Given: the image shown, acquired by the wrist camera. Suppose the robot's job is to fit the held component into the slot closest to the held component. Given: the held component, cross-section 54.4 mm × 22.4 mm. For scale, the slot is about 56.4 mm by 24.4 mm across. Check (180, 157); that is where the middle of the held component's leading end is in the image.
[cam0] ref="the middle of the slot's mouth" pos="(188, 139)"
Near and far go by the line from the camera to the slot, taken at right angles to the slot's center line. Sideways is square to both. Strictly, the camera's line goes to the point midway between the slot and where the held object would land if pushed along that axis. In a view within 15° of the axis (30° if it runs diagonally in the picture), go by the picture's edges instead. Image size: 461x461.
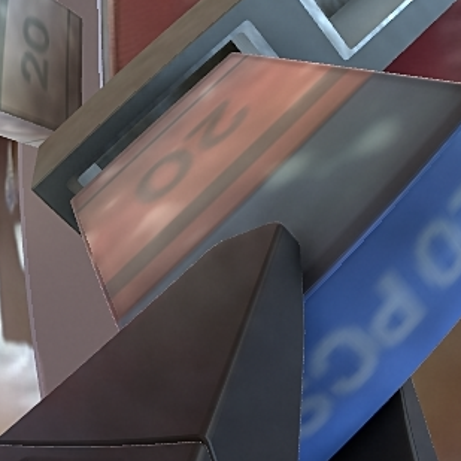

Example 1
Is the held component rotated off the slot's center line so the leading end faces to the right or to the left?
Left
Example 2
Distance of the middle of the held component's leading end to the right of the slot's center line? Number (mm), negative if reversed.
-4.2
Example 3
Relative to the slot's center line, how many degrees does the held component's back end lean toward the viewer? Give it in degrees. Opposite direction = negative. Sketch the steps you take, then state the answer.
Leading end at (180, 157)
50 mm back along its center line: (265, 221)
If it were straight, that would be at (235, 252)
The difference has a component of 7.5 px toward the viewer
At about 5.14 px/mm, that's 7.5 / 5.14 = 1.5 mm
Its back end leans asin(1.5 / 50) = 2° that way, so its leading end points away from the viewer
Answer: 2
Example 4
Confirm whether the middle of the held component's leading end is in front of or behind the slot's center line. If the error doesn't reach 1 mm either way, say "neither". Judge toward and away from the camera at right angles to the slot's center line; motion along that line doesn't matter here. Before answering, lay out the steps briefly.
Leading end at (180, 157), slot at (188, 139)
Gap along the axis ≈ 6.3 mm
Pushed straight in, it lands at (176, 149)
Its miss has a component of 2.6 px away from the viewer
Scale that way ≈ 3.7 px/mm
Offset = 2.6 / 3.7 = 0.7 mm
Answer: neither
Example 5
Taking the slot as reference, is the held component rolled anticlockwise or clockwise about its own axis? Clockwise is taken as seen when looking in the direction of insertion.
Clockwise
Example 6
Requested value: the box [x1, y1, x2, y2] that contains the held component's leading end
[68, 50, 284, 262]
